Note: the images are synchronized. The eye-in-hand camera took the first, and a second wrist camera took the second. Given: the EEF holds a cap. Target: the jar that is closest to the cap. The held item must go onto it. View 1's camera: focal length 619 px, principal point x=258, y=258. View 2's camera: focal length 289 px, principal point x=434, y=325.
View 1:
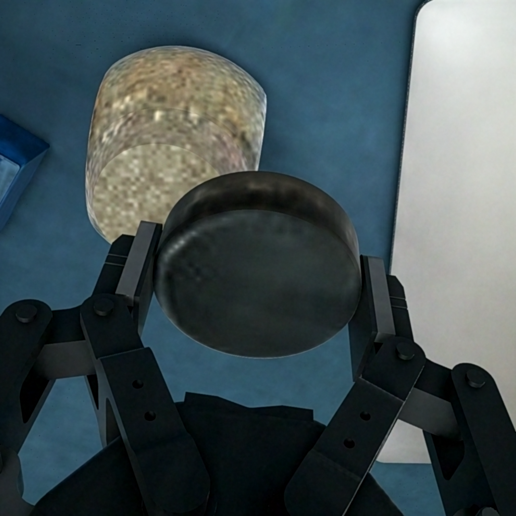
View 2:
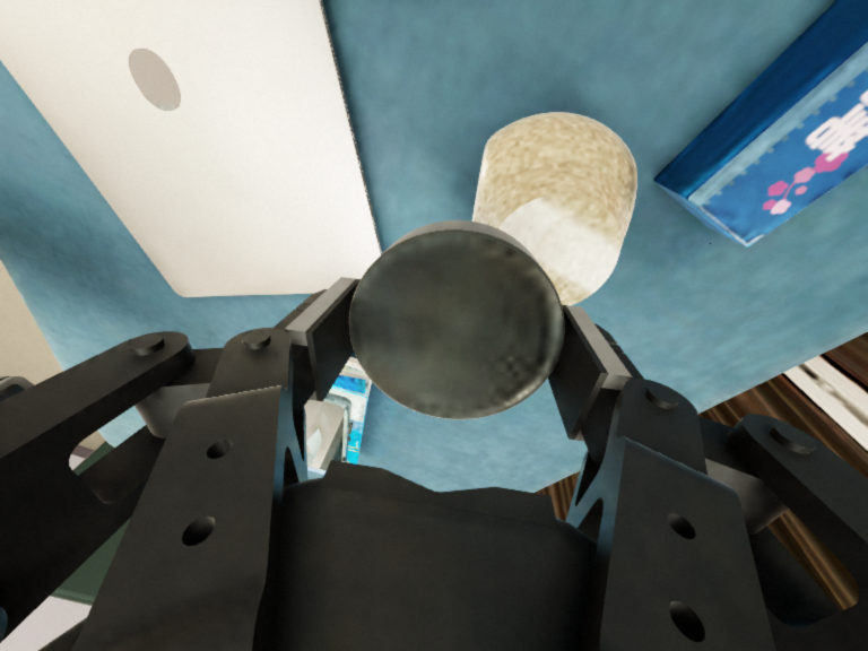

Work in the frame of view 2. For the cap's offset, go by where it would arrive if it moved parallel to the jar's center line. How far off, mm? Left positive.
38.3 mm

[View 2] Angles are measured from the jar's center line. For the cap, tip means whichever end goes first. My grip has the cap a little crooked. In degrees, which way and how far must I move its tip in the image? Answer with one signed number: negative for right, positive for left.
-4°

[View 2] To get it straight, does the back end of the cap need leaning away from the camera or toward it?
Away from the camera

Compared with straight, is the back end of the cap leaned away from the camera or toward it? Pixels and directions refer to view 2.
Toward the camera
